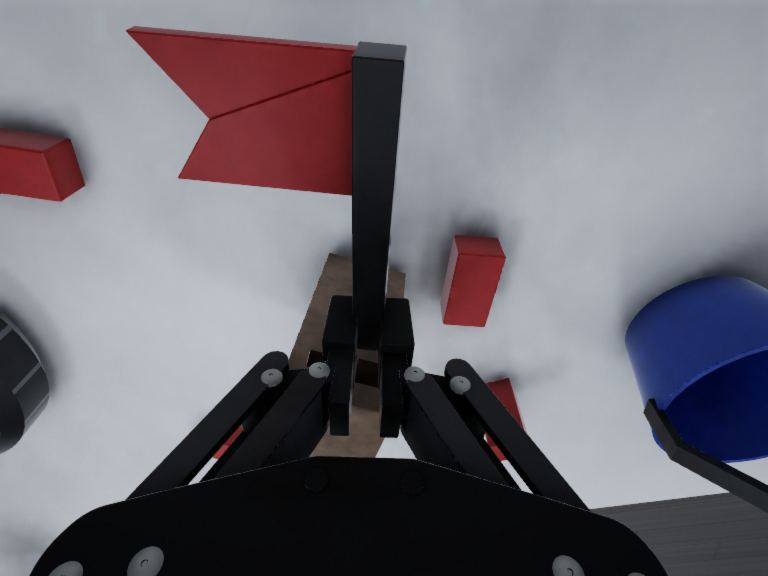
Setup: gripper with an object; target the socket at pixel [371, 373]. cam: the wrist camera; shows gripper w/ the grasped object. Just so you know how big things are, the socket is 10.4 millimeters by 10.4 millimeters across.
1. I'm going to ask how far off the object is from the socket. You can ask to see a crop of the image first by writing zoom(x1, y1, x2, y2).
zoom(250, 240, 450, 440)
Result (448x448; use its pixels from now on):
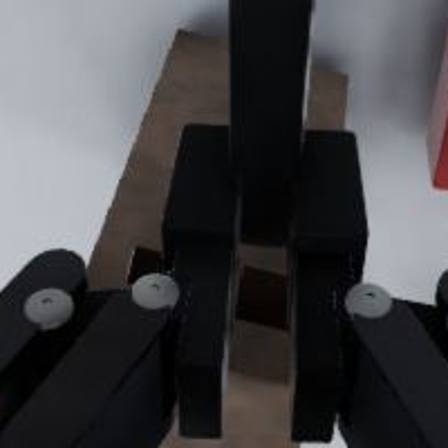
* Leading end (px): (264, 229)
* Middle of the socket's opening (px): (272, 299)
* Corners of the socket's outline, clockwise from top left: (243, 265), (309, 281), (303, 335), (233, 318)
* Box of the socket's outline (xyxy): [233, 265, 309, 335]
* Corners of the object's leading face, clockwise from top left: (243, 207), (291, 212), (286, 252), (236, 247)
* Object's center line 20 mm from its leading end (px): (269, 124)
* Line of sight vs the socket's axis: 42°
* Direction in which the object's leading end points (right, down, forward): [-0.05, 0.69, 0.72]
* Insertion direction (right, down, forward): [-0.26, 0.76, 0.59]
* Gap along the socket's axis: 19 mm
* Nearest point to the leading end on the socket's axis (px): (306, 208)
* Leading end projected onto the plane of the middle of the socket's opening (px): (232, 322)
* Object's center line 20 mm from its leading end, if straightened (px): (304, 112)
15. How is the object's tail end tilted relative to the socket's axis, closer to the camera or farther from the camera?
Closer
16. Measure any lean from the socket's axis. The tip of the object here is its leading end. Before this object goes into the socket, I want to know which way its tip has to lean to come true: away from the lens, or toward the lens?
Toward the lens
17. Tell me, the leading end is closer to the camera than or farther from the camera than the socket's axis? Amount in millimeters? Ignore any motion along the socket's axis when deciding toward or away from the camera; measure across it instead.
7 mm closer
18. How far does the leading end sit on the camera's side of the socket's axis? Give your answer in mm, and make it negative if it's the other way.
7
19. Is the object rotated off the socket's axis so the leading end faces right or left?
Right
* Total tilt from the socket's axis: 14°
